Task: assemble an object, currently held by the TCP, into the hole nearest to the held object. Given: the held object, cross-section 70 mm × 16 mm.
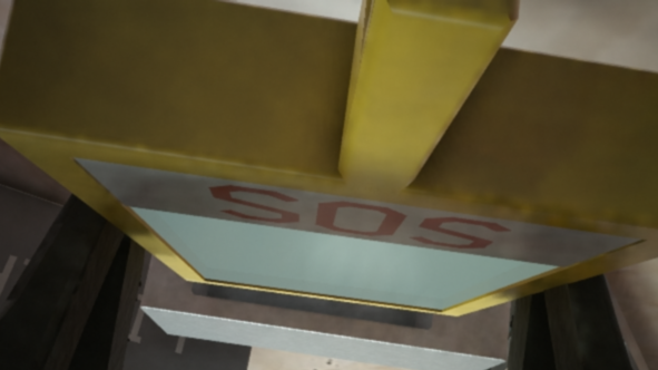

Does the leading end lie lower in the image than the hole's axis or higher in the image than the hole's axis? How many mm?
Lower, 3.1 mm

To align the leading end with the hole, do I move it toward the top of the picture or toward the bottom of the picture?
Up

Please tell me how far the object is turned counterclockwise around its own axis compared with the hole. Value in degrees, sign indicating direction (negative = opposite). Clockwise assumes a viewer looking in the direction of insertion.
1

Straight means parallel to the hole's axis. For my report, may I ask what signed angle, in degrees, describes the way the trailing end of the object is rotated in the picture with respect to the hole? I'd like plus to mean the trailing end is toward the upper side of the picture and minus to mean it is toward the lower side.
-6°

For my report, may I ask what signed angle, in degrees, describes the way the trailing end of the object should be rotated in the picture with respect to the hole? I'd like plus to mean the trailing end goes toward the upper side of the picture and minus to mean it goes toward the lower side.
+6°

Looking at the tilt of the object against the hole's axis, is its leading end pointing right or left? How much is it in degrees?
Right, 1°

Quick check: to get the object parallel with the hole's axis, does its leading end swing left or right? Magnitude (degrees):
Left, 1°

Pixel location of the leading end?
[328, 267]

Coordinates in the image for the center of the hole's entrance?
[316, 283]

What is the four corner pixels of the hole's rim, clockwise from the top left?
[202, 237], [437, 274], [431, 330], [190, 294]

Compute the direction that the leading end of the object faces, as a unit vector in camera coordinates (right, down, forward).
[-0.11, 0.16, 0.98]

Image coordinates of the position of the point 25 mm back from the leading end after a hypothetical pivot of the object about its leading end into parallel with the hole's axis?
[334, 240]

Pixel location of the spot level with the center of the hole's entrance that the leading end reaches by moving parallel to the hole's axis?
[321, 294]
